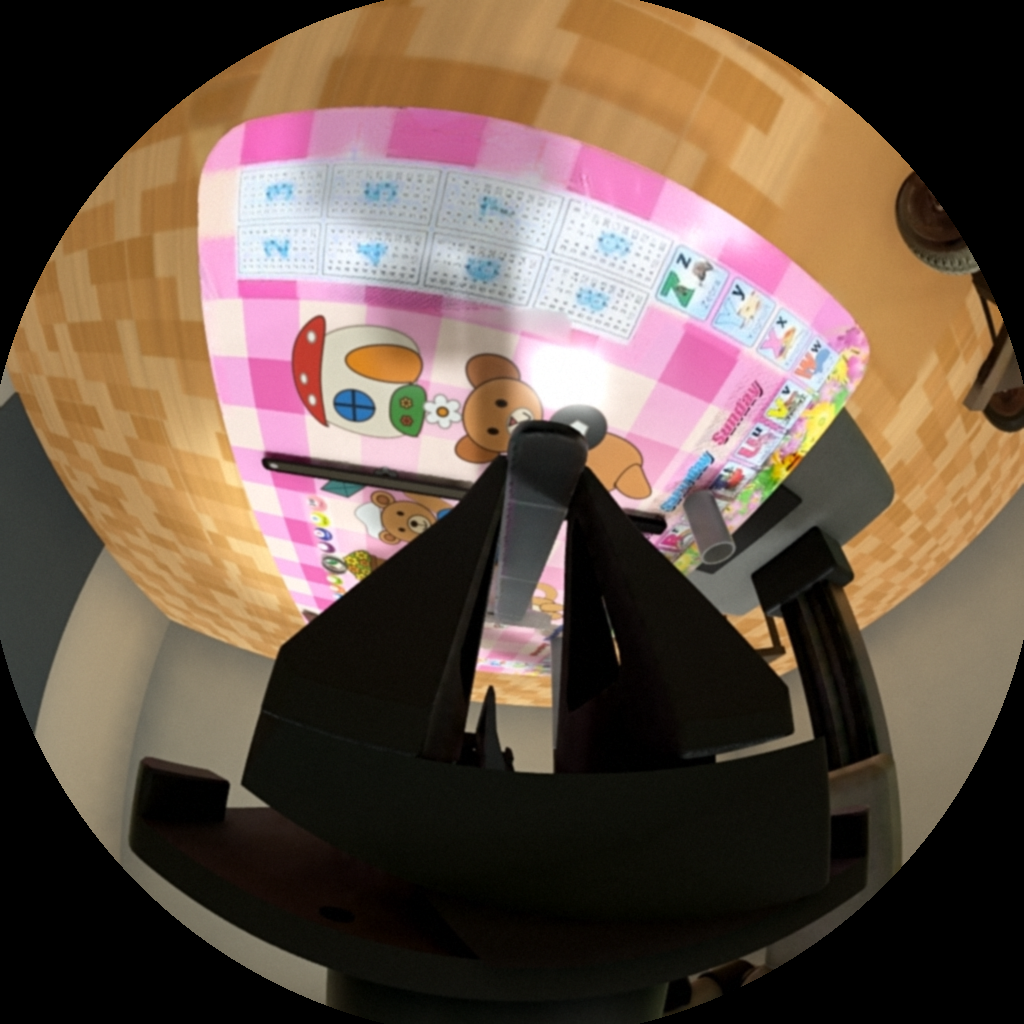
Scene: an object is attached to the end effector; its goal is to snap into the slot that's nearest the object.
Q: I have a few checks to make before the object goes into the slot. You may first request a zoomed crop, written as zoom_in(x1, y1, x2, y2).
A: zoom_in(460, 580, 570, 690)
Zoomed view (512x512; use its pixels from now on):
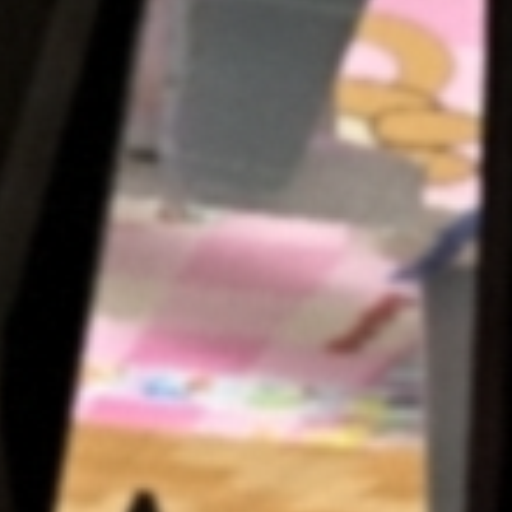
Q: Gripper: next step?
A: Tilt the object's tail end 8.0° right and 19.3° down in the image, pivoting on its leading end. Roll it 5.3° counterclockwise, as seen from its tail end. Shift the object 4.2 mm left and 1.3 mm up in the image. Then guide it straight in.
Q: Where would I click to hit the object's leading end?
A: (221, 179)
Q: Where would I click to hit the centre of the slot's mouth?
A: (190, 170)
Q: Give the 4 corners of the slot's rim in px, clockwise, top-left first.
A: (125, 146), (258, 164), (254, 192), (121, 175)
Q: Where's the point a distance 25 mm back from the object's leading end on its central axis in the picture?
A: (232, 135)
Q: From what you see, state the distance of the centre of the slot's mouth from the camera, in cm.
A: 24.9 cm
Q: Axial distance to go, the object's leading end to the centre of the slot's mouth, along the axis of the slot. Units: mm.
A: Unclear when looking along the axis: about 0 to 7 mm. A side view would settle it.
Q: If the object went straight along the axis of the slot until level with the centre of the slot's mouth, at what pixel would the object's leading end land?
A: (219, 178)
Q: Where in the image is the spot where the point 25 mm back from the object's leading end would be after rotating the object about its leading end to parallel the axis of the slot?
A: (261, 198)
